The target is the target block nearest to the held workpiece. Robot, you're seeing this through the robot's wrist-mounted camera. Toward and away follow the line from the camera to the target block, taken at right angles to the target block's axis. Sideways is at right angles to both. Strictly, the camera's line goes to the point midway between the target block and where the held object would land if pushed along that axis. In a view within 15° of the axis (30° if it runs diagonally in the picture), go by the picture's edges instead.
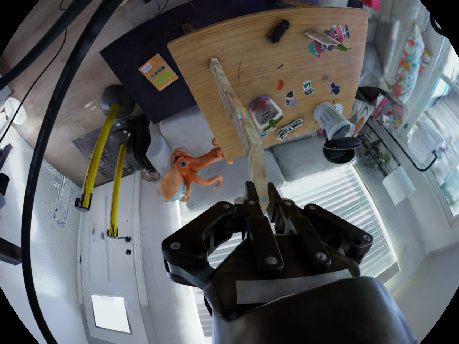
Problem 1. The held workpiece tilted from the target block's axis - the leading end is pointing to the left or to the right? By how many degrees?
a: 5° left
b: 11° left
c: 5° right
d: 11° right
d

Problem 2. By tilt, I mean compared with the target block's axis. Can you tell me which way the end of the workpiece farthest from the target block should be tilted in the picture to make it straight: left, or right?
Right

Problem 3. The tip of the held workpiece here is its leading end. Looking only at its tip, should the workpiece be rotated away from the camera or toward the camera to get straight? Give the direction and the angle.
Toward the camera, 15°

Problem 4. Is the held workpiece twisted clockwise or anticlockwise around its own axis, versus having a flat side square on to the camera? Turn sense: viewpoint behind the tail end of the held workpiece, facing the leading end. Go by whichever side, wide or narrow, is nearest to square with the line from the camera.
Clockwise
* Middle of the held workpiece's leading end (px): [255, 153]
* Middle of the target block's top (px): [253, 150]
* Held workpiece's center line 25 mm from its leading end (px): [256, 168]
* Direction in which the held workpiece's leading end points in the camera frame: [0.04, -0.73, 0.69]
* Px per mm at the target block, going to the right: 0.8
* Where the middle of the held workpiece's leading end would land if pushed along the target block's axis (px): [253, 149]
